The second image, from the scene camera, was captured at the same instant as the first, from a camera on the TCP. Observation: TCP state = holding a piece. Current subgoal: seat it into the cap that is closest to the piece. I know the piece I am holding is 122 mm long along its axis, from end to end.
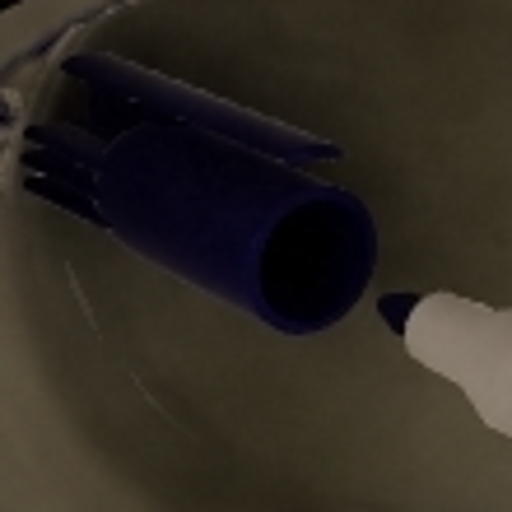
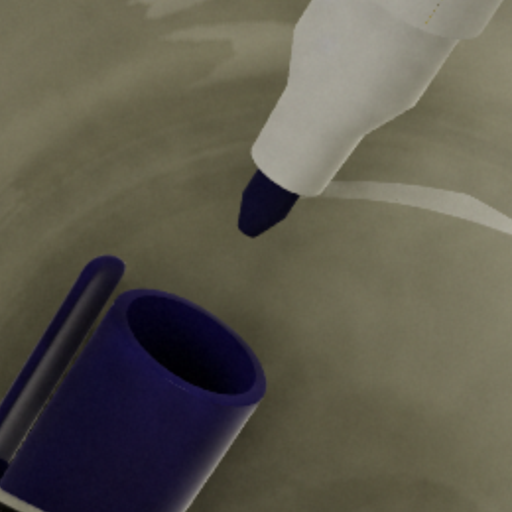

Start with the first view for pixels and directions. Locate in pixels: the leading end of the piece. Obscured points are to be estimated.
(382, 302)

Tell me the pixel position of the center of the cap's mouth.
(315, 261)

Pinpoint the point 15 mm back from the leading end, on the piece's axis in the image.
(490, 353)

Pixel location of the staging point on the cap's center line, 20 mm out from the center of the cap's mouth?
(451, 327)

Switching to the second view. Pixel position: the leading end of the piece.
(244, 234)

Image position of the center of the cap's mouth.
(191, 345)

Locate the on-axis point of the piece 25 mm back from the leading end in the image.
(388, 15)

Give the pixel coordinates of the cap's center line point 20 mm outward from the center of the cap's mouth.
(303, 175)

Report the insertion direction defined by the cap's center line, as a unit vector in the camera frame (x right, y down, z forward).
[-0.48, 0.74, 0.48]

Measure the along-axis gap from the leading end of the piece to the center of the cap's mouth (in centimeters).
1.3 cm

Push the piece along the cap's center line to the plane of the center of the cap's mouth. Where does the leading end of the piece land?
(171, 345)

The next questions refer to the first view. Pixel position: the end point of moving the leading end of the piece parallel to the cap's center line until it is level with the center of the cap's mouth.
(293, 259)

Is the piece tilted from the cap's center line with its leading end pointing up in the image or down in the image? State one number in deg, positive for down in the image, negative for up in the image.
0

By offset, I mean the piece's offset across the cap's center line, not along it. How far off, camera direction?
3 mm too close to the camera.

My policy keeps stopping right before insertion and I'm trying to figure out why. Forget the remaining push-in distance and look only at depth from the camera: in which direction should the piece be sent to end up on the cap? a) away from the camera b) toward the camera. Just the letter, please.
a
